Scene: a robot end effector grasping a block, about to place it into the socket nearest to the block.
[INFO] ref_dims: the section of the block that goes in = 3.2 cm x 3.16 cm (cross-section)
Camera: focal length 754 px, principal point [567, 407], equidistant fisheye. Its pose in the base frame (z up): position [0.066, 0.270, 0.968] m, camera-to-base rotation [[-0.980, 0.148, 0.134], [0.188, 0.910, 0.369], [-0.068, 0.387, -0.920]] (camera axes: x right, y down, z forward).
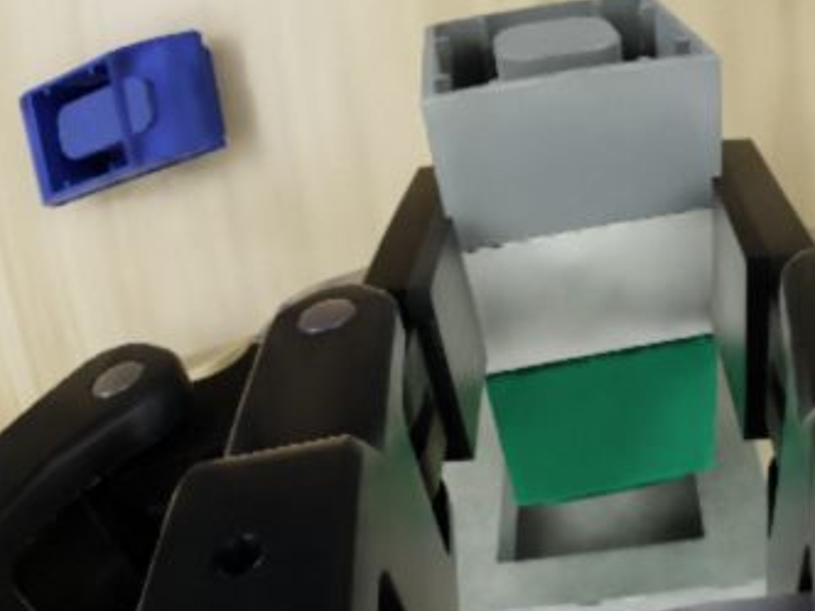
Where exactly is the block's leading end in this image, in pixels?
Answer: [601, 436]

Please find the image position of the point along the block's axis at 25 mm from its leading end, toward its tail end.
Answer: [588, 325]

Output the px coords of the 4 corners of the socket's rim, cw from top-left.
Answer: [506, 416], [684, 389], [707, 537], [496, 563]

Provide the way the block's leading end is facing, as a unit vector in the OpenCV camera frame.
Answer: [0.11, 0.71, 0.70]

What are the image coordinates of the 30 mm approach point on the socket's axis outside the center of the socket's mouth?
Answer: [563, 345]

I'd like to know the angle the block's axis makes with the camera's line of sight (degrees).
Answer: 43

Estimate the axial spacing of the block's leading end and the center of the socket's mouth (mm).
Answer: 6.9

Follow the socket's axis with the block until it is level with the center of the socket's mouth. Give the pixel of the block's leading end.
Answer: [607, 462]

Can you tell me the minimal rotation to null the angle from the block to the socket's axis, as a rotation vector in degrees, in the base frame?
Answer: [0, 2, 5]

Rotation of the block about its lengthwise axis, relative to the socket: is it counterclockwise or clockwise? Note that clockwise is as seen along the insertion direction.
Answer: counterclockwise

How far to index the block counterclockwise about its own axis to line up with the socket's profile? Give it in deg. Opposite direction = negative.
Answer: -9

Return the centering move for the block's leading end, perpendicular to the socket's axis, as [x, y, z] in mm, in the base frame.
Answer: [2.0, 0.7, 1.6]

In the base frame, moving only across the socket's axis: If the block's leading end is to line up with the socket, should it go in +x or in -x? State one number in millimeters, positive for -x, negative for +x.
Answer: -2.0

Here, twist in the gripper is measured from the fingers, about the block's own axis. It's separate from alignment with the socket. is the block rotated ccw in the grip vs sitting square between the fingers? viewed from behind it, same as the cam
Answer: yes

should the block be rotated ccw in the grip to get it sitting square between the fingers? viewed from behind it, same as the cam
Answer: no

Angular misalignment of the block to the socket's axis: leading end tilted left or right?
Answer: left

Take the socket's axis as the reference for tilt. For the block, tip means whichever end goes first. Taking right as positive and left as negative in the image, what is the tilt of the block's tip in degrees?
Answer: -5°

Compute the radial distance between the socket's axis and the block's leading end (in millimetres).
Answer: 2.7
